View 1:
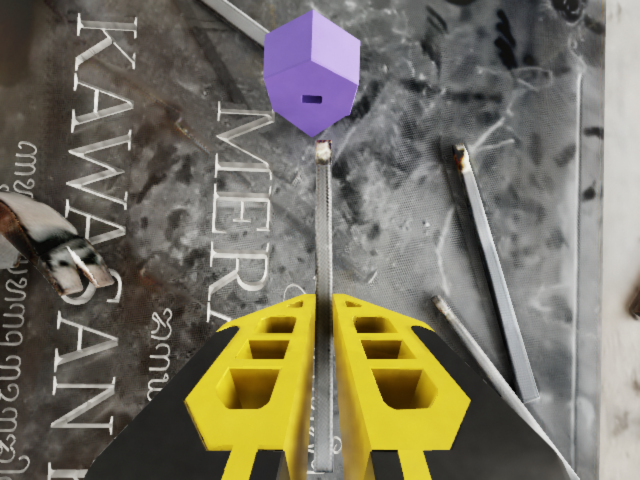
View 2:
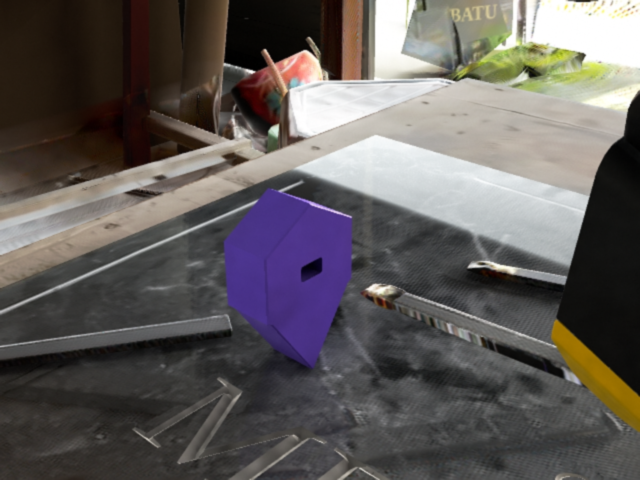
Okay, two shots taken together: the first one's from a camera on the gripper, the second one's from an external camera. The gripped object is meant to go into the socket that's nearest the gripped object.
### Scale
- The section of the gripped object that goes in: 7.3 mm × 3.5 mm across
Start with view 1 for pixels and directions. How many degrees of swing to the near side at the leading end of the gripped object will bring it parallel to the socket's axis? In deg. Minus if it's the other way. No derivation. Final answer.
1
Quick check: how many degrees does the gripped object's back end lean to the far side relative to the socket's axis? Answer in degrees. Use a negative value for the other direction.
-1
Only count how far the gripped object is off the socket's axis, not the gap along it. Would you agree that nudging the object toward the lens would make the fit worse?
No
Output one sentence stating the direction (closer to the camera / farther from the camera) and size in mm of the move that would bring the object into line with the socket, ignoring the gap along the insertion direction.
Move it 2.8 mm closer to the camera.
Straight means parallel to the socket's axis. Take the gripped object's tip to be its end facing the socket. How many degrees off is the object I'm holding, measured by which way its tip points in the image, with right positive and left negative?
-2°
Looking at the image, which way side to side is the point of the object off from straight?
Left
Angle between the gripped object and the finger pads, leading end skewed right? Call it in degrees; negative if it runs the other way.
0
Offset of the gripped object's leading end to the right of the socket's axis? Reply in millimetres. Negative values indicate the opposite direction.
5.8
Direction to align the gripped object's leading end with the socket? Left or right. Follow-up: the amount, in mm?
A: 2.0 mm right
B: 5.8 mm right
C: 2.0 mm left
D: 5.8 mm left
D
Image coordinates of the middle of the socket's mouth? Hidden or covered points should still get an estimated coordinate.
(311, 99)
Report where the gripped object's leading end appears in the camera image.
(323, 140)
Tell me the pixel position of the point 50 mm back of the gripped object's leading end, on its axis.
(323, 256)
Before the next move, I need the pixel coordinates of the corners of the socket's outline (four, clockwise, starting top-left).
(300, 94), (322, 96), (321, 103), (301, 102)
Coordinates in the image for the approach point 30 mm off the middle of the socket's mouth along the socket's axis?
(309, 170)
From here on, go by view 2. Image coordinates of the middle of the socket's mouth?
(311, 269)
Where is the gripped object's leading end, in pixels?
(367, 288)
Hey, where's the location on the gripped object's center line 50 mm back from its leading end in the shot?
(529, 350)
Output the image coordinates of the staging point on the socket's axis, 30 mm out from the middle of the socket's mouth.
(395, 306)
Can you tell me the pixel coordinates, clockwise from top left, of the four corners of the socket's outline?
(300, 267), (322, 256), (322, 271), (301, 283)
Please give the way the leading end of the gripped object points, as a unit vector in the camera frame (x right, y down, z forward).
[-0.76, -0.27, 0.59]
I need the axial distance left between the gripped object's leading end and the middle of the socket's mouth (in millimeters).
15.6 mm
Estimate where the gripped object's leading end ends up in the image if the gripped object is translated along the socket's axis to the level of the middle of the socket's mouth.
(325, 270)
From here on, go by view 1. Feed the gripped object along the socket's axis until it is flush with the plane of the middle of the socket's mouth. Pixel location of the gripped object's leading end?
(325, 104)
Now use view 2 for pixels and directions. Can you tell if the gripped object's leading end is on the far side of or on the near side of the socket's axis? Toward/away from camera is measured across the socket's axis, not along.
Far side
